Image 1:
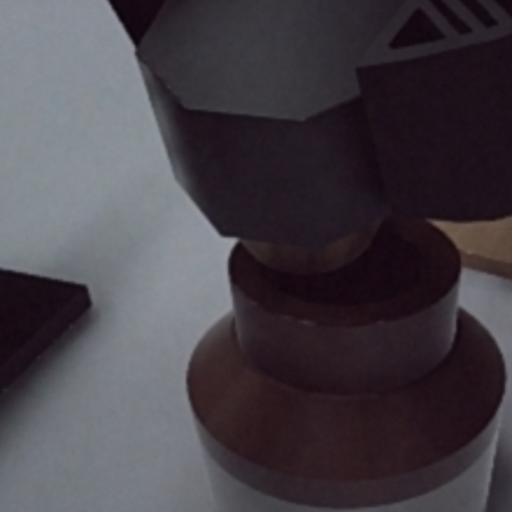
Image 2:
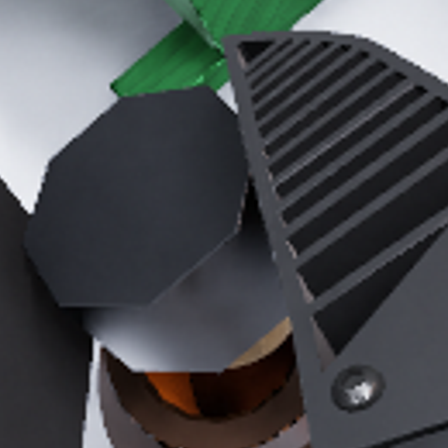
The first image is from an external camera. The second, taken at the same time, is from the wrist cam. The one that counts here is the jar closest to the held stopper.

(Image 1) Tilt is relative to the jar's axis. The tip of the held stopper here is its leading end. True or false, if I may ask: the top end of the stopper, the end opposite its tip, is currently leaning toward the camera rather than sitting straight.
True
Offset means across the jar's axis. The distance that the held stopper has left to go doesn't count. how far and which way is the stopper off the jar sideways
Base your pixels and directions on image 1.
5.0 mm left
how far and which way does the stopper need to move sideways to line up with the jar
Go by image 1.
5.0 mm right
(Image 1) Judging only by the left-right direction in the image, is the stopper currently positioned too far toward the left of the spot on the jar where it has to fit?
Yes
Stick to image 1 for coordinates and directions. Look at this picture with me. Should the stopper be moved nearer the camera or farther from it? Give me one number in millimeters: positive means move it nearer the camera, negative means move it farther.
+1.8 mm
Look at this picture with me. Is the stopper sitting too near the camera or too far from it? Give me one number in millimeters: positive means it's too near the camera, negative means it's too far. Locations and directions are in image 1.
-1.8 mm
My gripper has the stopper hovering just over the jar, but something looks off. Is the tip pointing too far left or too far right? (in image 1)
Too far right.
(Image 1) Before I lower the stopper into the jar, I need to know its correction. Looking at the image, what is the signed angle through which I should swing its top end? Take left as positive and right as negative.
-3°
